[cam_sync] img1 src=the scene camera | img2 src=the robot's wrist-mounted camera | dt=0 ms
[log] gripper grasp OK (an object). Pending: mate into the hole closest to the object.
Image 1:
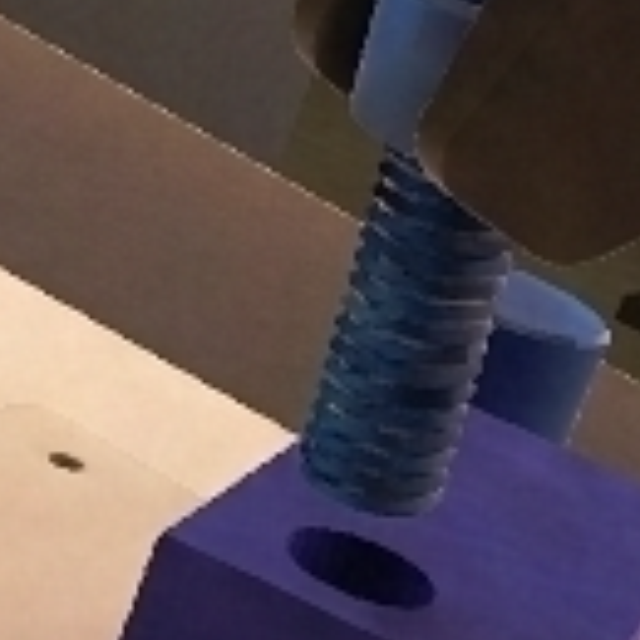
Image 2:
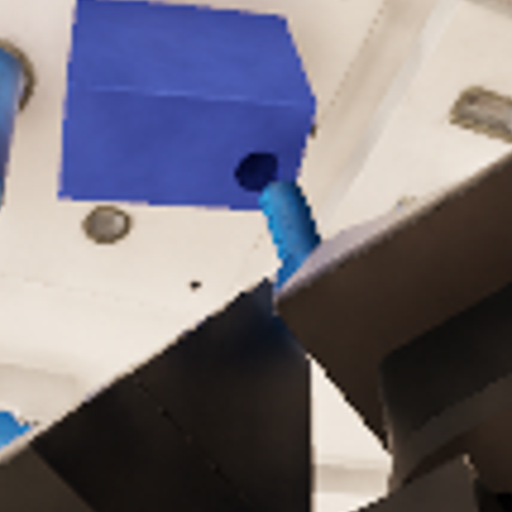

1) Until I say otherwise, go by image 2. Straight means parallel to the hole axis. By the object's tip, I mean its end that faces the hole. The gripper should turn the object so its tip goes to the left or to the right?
So the tip goes to the right.
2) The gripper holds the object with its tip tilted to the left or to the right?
The tip is tilted to the left.
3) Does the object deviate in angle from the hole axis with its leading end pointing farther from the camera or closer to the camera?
Closer
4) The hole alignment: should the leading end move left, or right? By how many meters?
0.0029 m left
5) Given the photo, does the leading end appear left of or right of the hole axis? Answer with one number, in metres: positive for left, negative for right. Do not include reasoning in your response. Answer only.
-0.0029
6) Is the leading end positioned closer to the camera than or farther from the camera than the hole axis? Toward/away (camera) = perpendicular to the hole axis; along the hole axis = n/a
Farther
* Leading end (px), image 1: (368, 481)
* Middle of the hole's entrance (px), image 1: (359, 567)
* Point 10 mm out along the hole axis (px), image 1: (421, 409)
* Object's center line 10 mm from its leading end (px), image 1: (414, 315)
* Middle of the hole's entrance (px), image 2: (259, 172)
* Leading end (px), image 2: (281, 196)
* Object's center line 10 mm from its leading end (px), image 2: (294, 234)
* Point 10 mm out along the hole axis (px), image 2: (267, 205)
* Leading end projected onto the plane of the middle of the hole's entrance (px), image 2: (276, 176)
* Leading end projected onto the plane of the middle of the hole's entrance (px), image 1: (330, 578)
